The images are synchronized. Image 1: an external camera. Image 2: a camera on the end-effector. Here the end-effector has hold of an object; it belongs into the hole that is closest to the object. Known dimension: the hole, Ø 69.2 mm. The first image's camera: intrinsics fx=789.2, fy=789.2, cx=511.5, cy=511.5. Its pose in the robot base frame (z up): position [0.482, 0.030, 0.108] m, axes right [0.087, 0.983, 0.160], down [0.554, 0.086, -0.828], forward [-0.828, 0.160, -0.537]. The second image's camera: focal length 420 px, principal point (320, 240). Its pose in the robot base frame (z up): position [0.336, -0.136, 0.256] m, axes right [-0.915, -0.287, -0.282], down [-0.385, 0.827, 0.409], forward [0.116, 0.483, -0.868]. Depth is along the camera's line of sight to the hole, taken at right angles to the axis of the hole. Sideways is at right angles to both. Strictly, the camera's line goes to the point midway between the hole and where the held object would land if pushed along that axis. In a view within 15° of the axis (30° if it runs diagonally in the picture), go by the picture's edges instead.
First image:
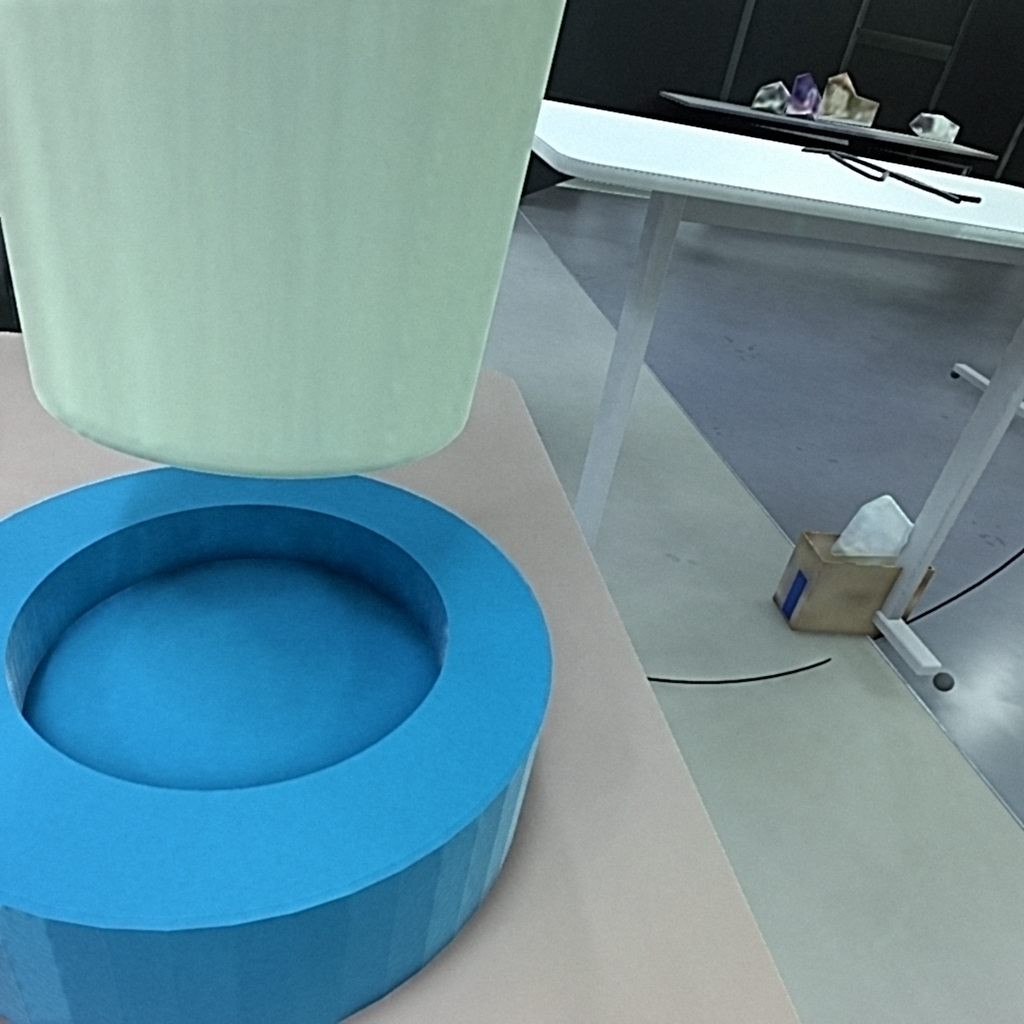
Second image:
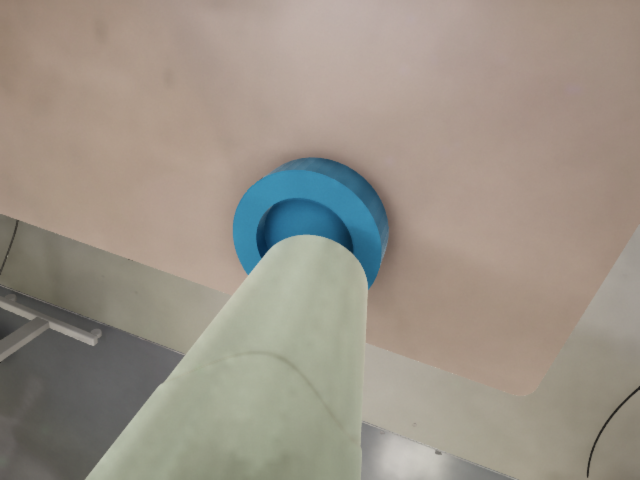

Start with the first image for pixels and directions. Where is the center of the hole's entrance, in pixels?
(245, 617)
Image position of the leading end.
(268, 396)
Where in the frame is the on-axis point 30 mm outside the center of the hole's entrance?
(240, 464)
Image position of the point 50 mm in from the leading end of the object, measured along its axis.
(279, 53)
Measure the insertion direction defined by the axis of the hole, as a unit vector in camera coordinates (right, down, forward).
[-0.16, 0.83, 0.54]
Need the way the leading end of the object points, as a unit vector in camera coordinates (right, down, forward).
[-0.17, 0.88, 0.44]
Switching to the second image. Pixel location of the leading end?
(312, 282)
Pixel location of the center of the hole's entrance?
(303, 246)
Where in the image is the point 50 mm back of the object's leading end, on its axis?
(292, 336)
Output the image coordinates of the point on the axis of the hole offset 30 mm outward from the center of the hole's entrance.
(287, 267)
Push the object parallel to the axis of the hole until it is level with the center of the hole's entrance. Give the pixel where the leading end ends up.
(327, 258)
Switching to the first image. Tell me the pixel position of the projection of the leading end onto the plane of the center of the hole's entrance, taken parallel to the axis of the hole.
(269, 554)
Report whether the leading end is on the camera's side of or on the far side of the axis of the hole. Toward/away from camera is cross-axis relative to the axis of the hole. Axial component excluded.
far side
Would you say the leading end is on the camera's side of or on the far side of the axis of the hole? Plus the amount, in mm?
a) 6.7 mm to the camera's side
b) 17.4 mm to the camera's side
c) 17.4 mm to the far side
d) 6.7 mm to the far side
c
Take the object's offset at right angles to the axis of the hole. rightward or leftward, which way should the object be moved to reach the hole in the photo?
leftward
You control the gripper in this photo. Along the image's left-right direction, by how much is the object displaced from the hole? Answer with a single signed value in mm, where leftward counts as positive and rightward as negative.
-4.3 mm
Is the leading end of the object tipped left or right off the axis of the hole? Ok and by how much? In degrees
left, 2°
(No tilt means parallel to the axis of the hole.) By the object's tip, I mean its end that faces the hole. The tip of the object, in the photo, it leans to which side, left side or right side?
left
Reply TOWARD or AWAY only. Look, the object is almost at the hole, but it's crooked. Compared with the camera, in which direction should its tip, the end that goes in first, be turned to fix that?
AWAY
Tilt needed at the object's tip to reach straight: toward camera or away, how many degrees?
Away, 6°
